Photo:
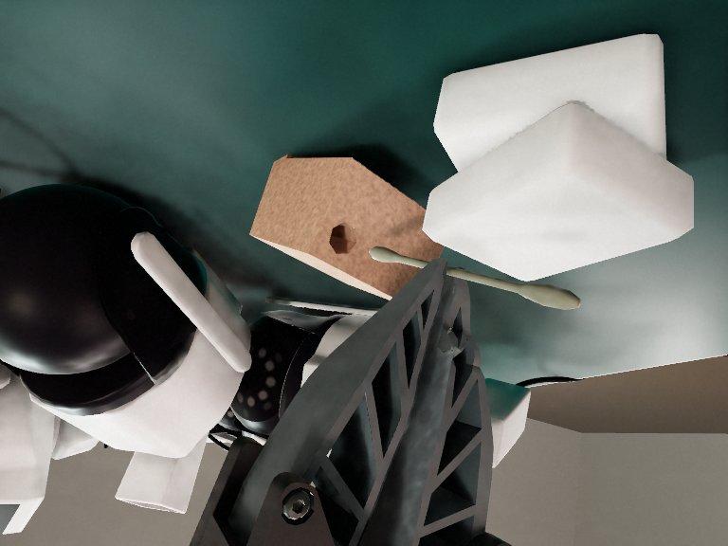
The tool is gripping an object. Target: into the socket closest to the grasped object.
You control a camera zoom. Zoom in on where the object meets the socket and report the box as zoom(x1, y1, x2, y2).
zoom(310, 180, 470, 340)
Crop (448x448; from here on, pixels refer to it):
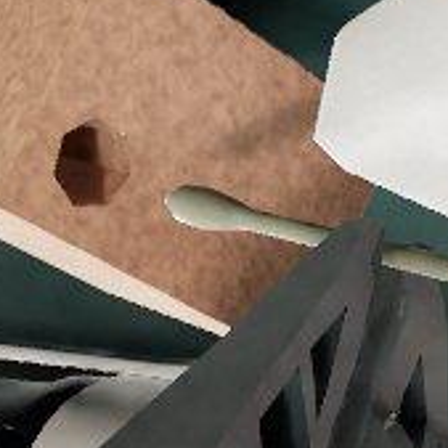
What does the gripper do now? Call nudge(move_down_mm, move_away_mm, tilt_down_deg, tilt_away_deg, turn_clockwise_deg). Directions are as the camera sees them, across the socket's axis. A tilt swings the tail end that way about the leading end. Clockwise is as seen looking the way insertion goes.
nudge(-1.7, -5.8, 0, 0, 0)
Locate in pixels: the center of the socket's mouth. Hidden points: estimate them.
(93, 163)
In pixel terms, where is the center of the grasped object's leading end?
(172, 199)
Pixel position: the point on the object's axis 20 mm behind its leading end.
(286, 228)
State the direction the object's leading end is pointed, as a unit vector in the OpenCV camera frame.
[-0.55, -0.18, 0.82]
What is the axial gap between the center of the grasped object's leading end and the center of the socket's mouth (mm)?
8.4 mm
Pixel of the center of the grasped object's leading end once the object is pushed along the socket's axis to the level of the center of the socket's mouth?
(131, 189)
